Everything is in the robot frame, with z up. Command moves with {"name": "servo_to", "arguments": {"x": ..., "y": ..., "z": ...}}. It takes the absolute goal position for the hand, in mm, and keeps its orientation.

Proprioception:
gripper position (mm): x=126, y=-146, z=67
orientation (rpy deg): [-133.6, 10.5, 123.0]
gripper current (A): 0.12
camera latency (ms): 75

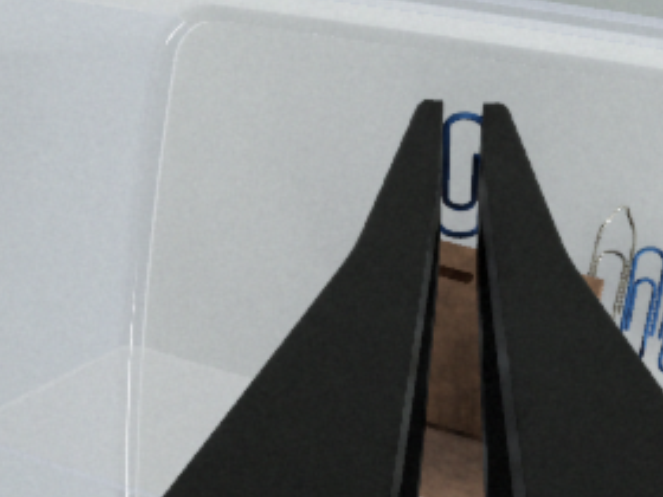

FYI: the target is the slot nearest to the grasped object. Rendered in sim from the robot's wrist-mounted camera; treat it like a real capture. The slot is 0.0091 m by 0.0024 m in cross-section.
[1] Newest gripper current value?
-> 0.12 A
